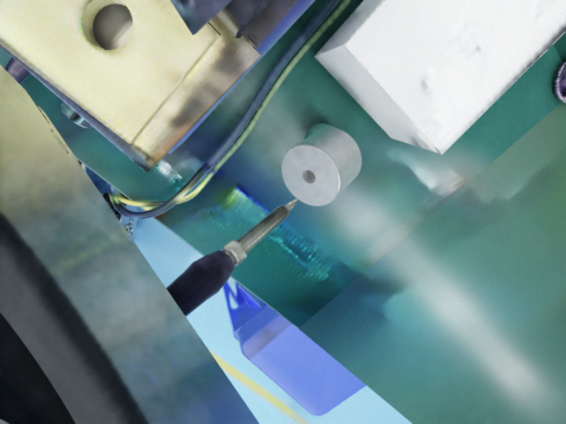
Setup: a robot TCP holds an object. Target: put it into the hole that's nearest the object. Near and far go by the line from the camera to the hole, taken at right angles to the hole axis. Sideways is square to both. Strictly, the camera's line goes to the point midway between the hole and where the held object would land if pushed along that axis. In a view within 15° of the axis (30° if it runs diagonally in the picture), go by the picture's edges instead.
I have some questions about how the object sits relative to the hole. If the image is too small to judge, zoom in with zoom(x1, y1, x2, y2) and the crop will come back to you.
zoom(250, 140, 350, 240)
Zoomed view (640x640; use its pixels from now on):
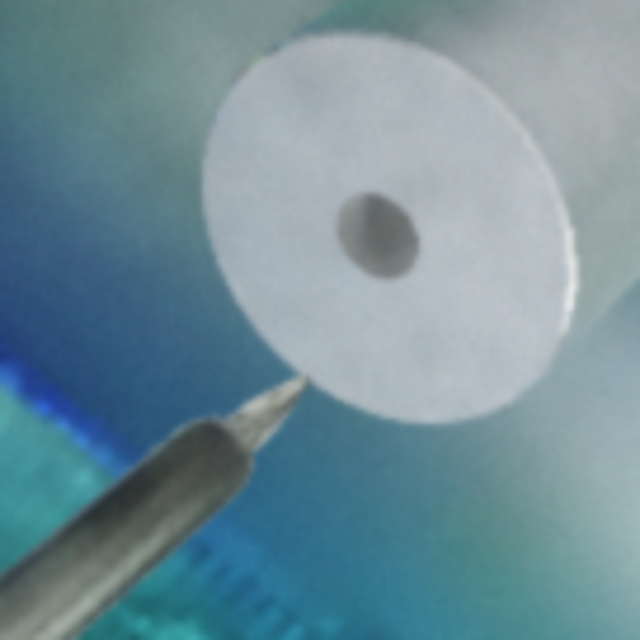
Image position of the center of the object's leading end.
(306,378)
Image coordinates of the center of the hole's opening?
(377,236)
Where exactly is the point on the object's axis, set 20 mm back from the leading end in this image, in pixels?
(193,474)
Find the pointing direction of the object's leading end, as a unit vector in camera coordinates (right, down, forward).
[0.57, -0.48, 0.67]
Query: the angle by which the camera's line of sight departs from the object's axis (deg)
45
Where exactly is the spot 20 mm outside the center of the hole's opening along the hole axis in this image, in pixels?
(278,317)
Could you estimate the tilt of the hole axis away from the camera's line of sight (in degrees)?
39
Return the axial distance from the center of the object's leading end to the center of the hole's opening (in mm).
20.3
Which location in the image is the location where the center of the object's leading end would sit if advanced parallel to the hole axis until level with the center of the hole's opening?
(404,293)
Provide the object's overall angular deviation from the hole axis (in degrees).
2
